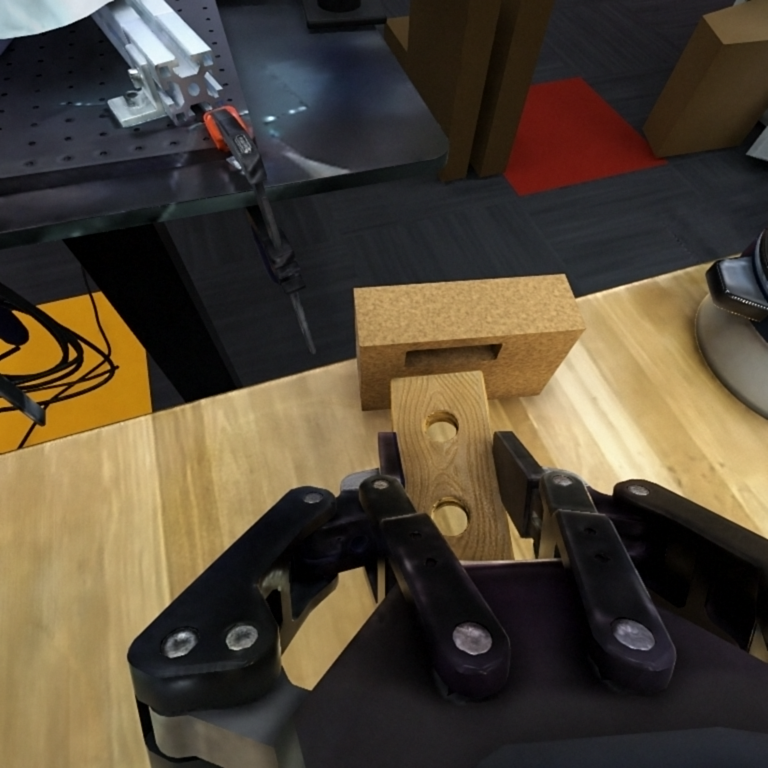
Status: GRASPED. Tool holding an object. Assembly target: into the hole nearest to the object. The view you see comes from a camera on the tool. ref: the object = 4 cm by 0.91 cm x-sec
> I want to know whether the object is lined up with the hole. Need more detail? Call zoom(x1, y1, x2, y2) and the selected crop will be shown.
zoom(270, 300, 560, 590)
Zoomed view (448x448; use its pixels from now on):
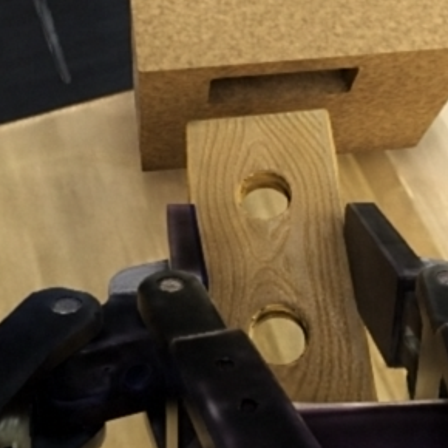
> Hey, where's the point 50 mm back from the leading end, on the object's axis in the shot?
[273, 288]
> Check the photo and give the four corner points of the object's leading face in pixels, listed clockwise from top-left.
[185, 118], [327, 106], [326, 124], [189, 136]
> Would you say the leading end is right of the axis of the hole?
No
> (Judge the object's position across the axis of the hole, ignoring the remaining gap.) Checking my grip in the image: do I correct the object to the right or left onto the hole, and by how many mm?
Right, 9.6 mm
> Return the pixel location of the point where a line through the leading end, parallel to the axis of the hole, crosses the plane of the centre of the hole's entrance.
[248, 79]
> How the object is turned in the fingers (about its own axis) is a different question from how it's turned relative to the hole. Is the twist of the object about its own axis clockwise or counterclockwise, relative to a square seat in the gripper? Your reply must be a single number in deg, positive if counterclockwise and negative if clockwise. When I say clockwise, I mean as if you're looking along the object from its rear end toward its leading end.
9
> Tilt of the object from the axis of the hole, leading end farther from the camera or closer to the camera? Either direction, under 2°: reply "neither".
Farther
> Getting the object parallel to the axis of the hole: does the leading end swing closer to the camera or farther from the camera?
Closer
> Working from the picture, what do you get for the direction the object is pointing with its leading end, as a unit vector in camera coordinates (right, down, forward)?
[-0.02, -0.83, 0.56]
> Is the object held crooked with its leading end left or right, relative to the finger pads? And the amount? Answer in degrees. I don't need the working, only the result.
Right, 1°
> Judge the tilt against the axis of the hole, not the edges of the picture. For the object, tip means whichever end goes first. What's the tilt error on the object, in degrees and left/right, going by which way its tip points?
4° right
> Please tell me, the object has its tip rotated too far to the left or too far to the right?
Too far to the right.
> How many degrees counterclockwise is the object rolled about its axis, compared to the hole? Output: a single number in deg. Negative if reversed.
9
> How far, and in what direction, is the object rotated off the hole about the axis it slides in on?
9 degrees counterclockwise
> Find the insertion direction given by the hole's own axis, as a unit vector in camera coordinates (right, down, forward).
[-0.11, -0.87, 0.49]
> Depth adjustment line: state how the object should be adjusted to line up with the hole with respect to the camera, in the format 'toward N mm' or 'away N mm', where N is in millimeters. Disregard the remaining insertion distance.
away 8.0 mm
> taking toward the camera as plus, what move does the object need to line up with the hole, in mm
-8.0 mm
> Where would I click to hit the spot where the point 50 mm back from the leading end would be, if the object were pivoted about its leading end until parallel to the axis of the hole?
[290, 292]
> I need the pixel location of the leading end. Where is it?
[256, 121]
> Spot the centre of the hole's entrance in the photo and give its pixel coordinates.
[282, 86]
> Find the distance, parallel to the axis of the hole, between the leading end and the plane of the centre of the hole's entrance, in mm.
14.7 mm
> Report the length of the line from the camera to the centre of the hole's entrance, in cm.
21.4 cm
